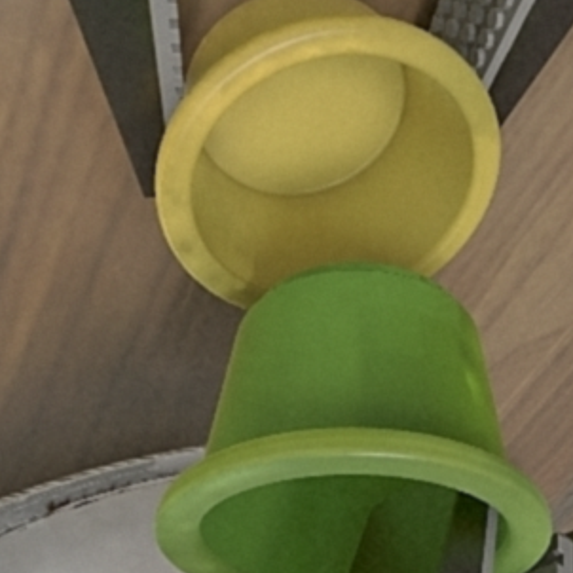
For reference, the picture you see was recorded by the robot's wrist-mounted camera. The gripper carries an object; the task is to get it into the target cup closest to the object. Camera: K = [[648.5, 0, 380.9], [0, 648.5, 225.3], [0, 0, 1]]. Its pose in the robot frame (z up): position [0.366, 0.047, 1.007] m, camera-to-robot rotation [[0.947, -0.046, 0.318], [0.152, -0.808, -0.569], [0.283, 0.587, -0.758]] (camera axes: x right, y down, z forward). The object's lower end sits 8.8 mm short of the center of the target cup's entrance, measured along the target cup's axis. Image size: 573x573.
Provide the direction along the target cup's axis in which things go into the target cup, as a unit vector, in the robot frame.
[0.00, 0.00, -1.00]
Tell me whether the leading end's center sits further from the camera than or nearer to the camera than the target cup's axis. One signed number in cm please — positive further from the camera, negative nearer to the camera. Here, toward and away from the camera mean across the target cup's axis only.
2.2
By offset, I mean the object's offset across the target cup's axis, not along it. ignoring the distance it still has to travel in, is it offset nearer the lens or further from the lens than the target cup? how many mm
further from the lens, 22 mm
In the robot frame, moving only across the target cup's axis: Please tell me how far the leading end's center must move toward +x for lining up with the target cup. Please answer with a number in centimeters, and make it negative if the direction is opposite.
-0.4
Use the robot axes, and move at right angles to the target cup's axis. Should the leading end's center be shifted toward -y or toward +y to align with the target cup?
+y
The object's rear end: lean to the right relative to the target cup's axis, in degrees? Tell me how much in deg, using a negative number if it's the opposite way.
-17
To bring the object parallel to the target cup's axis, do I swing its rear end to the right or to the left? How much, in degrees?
17 degrees right
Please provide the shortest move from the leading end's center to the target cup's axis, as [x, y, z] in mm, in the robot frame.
[-3.6, 22.4, 0.0]
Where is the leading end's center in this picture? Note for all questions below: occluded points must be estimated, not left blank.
[359, 335]
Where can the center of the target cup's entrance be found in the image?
[341, 195]
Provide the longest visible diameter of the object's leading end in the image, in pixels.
219
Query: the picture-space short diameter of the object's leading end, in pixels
134
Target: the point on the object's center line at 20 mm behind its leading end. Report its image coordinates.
[356, 447]
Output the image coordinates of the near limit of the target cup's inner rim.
[294, 66]
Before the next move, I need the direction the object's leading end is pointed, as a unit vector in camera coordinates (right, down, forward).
[-0.01, -0.68, 0.73]
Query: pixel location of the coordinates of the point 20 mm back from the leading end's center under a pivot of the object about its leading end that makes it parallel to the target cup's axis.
[394, 435]
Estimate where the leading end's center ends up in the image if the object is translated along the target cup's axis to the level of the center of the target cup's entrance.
[346, 300]
